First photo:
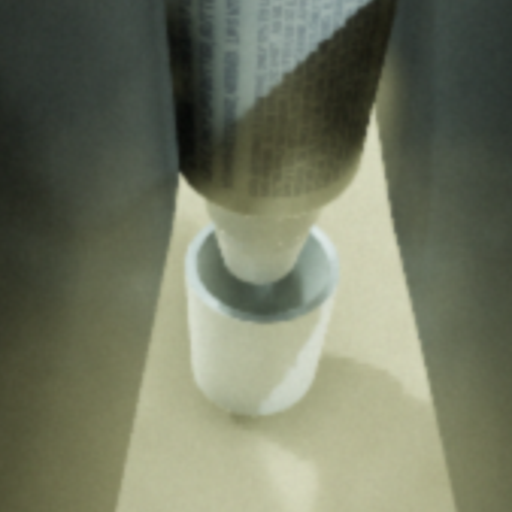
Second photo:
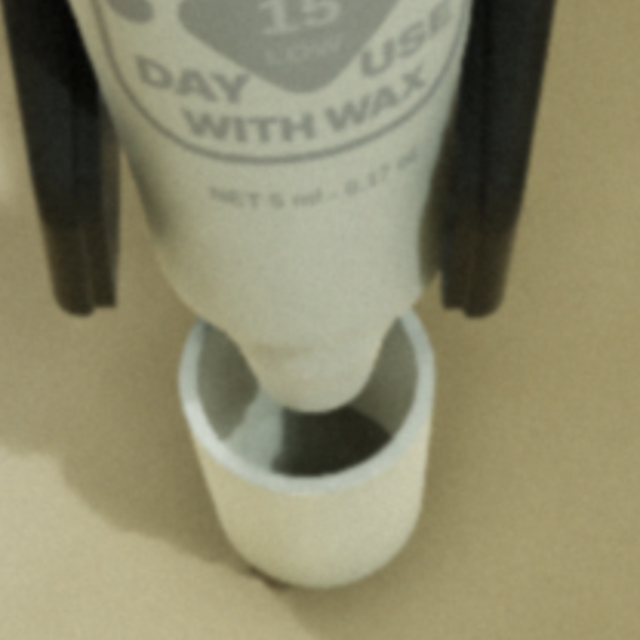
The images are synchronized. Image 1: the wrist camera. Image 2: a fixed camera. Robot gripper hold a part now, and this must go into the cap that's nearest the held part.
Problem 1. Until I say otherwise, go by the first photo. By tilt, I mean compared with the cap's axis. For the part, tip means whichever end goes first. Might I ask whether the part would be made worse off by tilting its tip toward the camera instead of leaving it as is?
No
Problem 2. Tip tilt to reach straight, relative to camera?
4° toward the camera.
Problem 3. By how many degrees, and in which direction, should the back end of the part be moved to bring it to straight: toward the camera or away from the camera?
4°, away from the camera
